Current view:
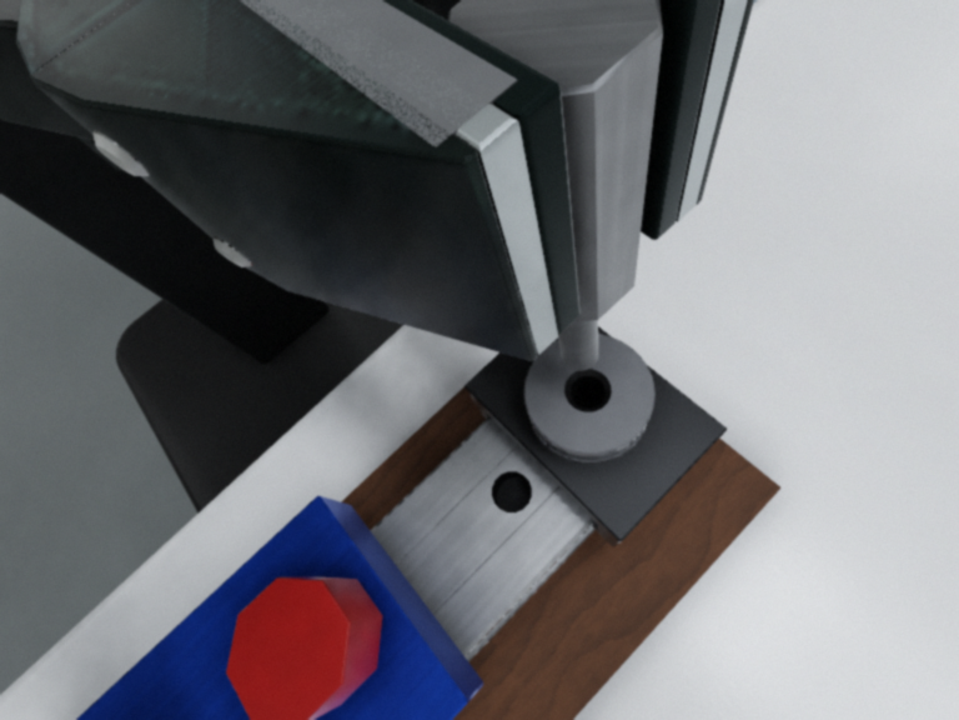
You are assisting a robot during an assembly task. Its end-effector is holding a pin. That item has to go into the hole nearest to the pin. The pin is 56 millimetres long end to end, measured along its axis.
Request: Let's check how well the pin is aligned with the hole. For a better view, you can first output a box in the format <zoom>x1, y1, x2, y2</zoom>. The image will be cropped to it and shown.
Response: <zoom>530, 290, 670, 430</zoom>
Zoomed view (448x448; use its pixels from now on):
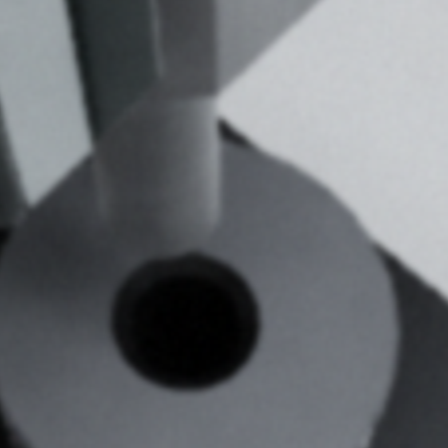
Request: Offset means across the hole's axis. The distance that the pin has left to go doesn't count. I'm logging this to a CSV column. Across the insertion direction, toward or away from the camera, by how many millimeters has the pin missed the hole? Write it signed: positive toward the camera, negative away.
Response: -1.5
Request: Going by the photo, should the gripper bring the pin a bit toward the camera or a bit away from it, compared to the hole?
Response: A bit toward the camera, 1.5 mm.
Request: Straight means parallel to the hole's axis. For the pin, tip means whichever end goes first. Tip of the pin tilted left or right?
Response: Right
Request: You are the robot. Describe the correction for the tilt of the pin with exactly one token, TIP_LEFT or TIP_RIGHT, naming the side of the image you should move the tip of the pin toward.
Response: TIP_LEFT
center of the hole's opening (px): [185, 320]
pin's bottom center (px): [160, 211]
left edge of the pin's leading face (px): [102, 211]
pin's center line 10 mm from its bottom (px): [152, 126]
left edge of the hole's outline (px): [122, 318]
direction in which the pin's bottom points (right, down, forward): [0.22, 0.39, 0.90]
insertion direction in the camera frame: [0.18, 0.39, 0.90]
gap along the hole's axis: 12.6 mm
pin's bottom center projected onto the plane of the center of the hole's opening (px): [160, 296]
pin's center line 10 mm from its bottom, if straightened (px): [160, 126]
